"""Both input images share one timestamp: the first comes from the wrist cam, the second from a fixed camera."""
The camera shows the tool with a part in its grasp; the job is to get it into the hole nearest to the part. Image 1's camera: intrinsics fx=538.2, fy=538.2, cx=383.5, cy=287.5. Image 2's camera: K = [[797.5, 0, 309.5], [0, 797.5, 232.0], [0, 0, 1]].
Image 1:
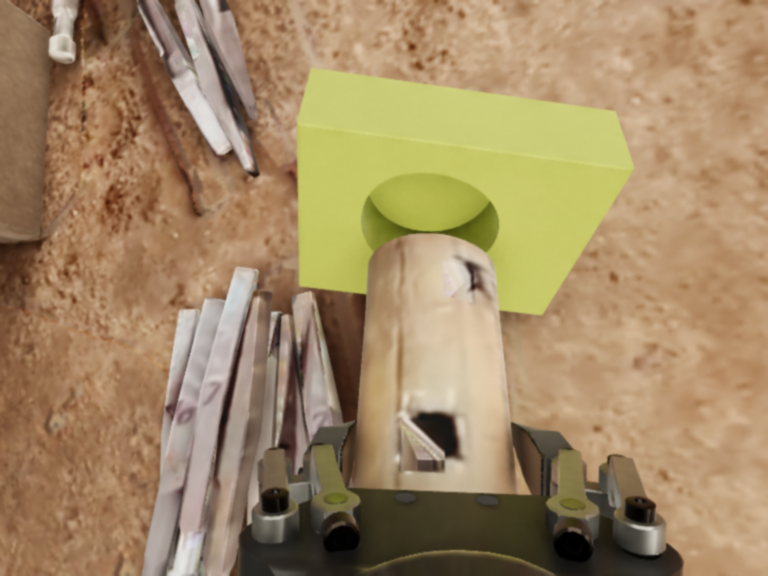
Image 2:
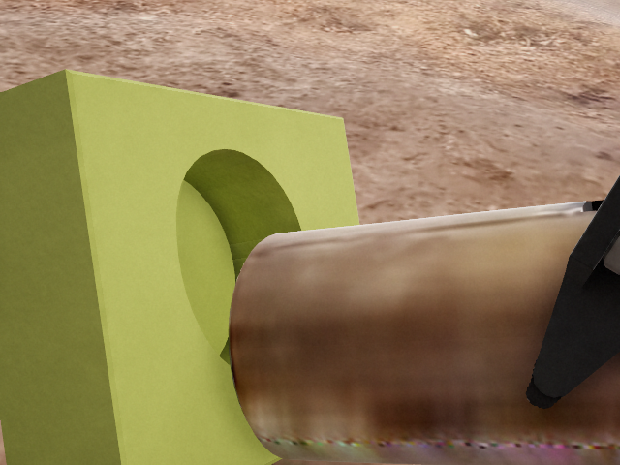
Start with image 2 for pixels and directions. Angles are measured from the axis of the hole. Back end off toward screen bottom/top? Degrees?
Toward screen bottom, 4°
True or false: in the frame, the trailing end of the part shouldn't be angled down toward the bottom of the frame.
True
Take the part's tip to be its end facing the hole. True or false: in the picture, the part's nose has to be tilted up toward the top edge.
False
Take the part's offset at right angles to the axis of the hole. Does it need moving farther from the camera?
No.
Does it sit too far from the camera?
Yes.
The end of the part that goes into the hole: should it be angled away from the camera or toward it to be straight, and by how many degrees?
Away from the camera, 2°
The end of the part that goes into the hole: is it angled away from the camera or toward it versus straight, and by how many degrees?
Toward the camera, 2°
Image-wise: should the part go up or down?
Up
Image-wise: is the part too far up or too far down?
Too far down
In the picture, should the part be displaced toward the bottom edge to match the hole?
No
